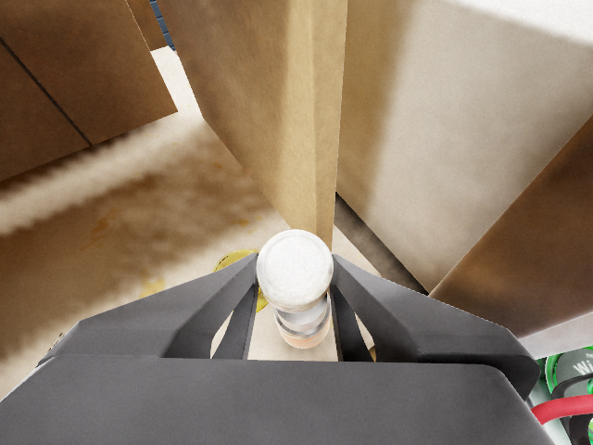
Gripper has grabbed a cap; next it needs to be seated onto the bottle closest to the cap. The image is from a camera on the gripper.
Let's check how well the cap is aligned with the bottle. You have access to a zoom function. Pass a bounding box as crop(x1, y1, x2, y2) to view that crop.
crop(230, 230, 360, 360)
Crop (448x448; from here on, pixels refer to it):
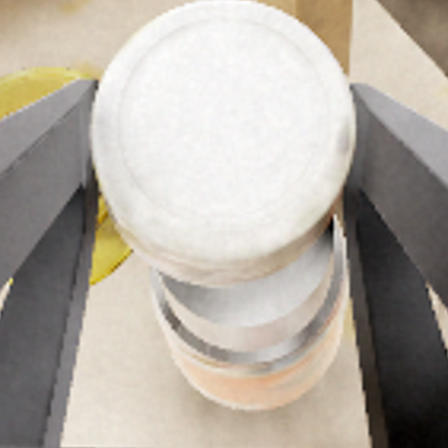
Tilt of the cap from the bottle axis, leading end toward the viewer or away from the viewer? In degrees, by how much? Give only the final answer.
Away, 6.8°
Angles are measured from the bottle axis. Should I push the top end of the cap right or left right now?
Left
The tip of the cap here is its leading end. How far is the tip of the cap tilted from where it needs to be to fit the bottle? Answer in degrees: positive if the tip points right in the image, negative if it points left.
-4.0°
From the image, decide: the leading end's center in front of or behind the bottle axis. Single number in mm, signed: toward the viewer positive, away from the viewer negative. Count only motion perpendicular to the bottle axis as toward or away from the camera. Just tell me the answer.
-7.1
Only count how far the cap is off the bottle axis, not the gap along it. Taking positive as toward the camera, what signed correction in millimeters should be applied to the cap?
+7.1 mm
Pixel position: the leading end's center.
[222, 155]
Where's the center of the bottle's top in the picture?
[242, 227]
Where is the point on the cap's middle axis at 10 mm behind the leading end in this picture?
[222, 128]
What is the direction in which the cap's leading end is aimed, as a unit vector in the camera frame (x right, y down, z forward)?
[-0.01, 0.49, 0.87]
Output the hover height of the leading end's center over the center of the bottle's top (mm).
7.2 mm
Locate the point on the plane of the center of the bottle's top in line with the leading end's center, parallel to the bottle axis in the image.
[226, 178]
